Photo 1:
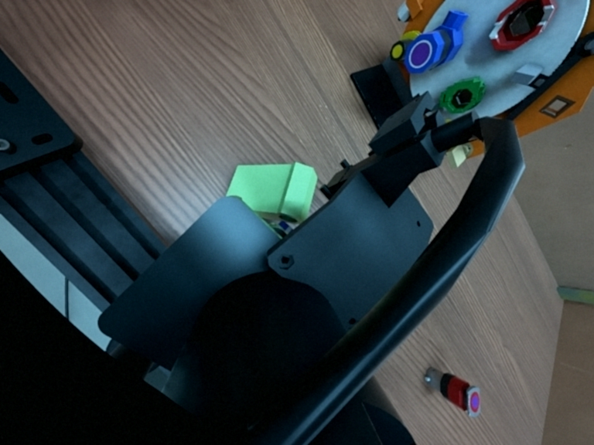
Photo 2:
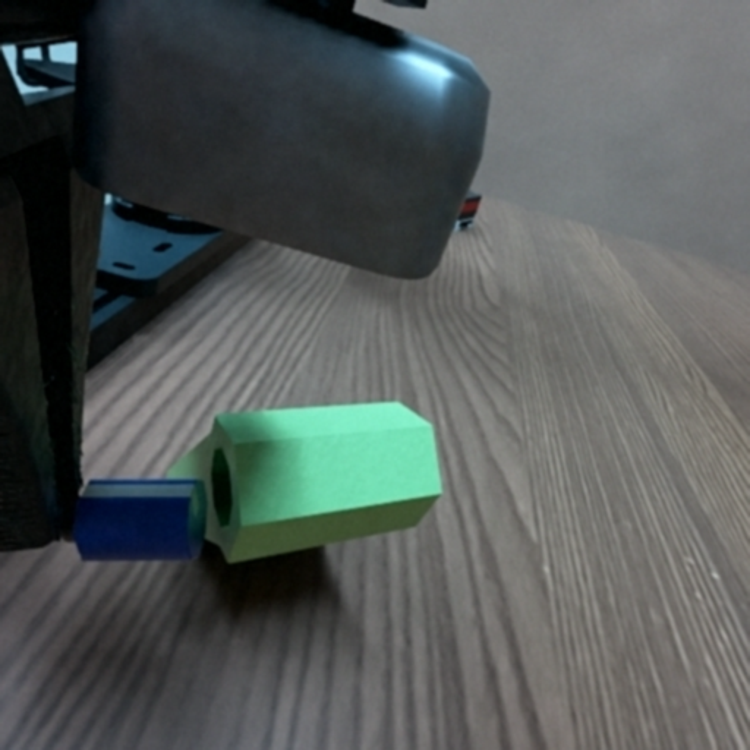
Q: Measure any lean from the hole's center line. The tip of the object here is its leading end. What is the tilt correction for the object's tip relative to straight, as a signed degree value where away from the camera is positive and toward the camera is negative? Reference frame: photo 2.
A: +25.1°

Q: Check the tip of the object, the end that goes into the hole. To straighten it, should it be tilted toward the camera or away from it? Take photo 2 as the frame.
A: Away from it

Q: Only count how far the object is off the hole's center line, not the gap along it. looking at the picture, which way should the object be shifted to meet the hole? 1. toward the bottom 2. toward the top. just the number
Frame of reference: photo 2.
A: 2

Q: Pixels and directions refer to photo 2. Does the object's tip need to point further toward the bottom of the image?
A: No
